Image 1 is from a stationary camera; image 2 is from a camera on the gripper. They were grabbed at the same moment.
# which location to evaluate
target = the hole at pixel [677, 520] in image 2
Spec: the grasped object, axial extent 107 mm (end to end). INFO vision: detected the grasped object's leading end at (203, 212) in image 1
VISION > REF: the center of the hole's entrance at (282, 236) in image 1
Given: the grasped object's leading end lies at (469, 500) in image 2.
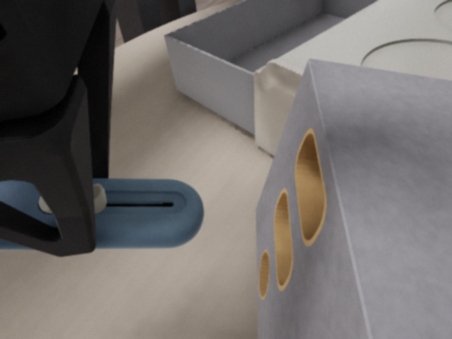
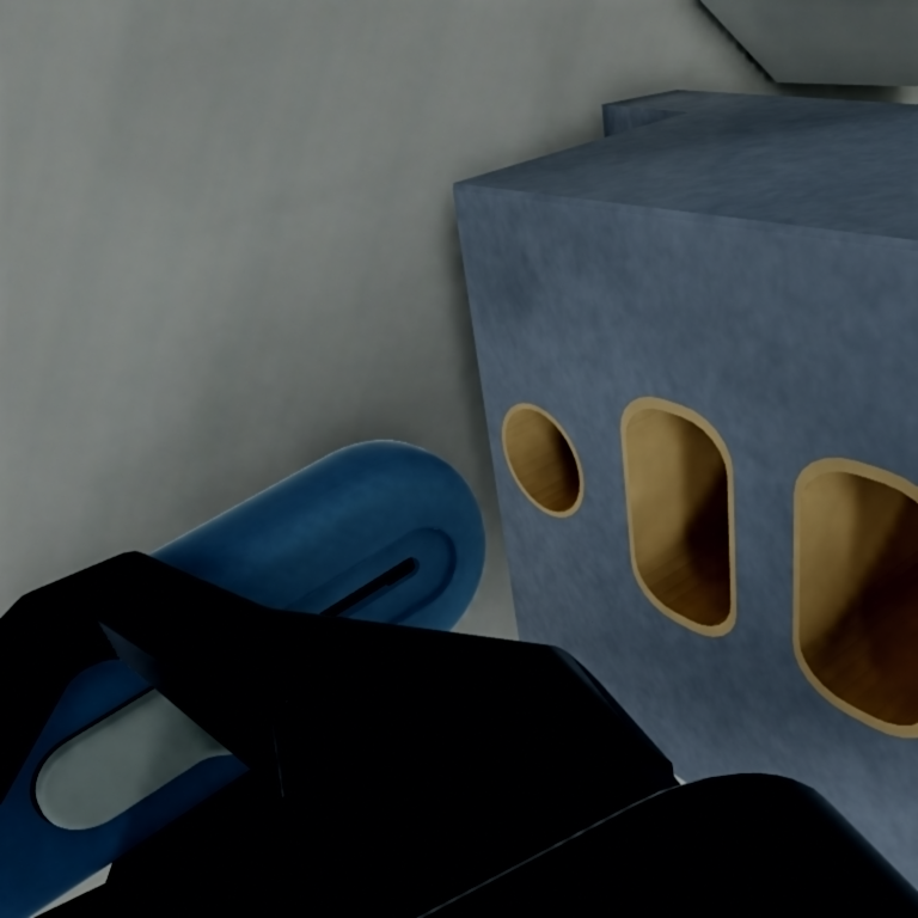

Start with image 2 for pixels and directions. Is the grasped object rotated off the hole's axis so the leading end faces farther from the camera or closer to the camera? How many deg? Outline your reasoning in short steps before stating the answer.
If it were straight, the grasped object would be seen about 62° from end-on
It's seen about 67° from end-on
Its tail end leans 67 - 62 = 5° farther from the camera, so its leading end points closer to the camera
Answer: closer, 5 degrees
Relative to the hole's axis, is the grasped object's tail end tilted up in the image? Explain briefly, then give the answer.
Leading end at (469, 500)
50 mm back along its center line: (135, 704)
If it were straight, that would be at (123, 674)
The difference has a component of 29.5 px down in the image
At about 8.64 px/mm, that's 29.5 / 8.64 = 3.4 mm
Its tail end leans asin(3.4 / 50) = 4° that way, so its leading end points up in the image
Answer: no
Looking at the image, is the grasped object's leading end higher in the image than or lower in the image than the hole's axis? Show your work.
Leading end at (469, 500), hole at (677, 520)
Gap along the axis ≈ 30.3 mm
Pushed straight in, it lands at (625, 422)
Its miss has a component of 110.6 px up in the image
Scale that way ≈ 6.6 px/mm
Offset = 110.6 / 6.6 = 16.8 mm
Answer: higher
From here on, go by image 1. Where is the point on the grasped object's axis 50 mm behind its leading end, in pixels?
(80, 212)
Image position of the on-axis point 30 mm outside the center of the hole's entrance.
(204, 227)
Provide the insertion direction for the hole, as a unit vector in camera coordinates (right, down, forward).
[0.99, 0.13, 0.08]
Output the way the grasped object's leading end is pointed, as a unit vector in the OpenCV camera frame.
[0.99, 0.02, 0.13]
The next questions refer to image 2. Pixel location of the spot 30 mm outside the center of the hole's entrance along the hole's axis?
(527, 608)
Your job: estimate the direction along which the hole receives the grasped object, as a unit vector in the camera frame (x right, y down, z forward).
[0.79, -0.37, 0.48]
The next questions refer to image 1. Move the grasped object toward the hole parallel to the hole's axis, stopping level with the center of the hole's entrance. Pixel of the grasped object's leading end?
(274, 221)
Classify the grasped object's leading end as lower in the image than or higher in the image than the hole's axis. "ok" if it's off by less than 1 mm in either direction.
higher
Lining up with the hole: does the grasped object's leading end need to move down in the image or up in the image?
down
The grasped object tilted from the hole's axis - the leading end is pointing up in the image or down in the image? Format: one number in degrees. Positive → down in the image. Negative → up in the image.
-7
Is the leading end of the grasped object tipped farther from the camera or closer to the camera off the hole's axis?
farther
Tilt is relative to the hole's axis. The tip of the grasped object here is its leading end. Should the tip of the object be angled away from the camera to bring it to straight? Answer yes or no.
no
